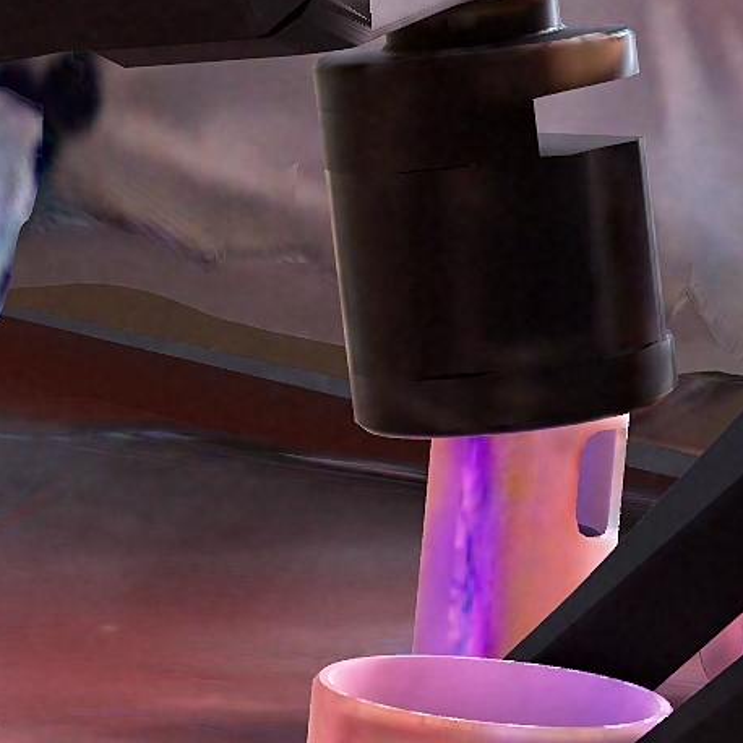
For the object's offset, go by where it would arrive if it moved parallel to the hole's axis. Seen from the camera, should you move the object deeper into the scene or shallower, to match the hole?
Deeper

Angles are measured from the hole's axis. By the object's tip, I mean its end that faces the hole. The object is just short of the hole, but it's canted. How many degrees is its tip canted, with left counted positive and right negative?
-12°
